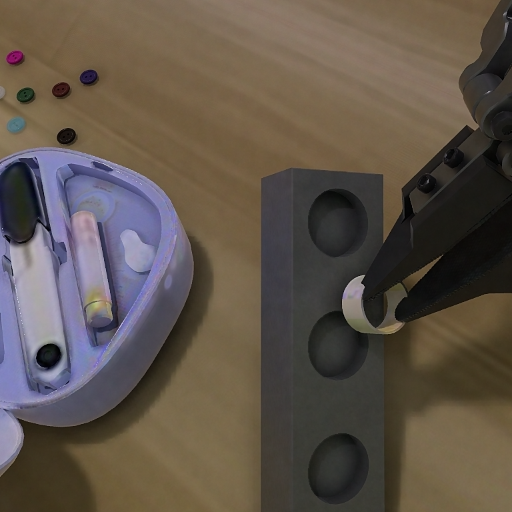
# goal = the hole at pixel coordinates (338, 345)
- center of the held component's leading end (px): [366, 304]
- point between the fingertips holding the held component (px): [376, 309]
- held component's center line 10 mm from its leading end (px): [384, 303]
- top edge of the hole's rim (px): [343, 310]
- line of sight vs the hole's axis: 31.2°
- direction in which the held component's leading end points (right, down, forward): [-0.43, 0.08, 0.90]
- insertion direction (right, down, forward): [-0.38, 0.02, 0.92]
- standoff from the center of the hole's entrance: 5.0 mm
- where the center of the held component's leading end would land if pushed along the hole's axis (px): [358, 303]

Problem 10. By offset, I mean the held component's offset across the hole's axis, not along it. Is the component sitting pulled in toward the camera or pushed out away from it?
Pushed out away from the camera, 5.2 mm.

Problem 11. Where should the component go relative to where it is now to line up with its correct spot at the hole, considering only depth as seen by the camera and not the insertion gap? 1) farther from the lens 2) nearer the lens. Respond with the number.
2

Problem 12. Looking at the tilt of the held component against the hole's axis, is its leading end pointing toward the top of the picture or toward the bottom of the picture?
down
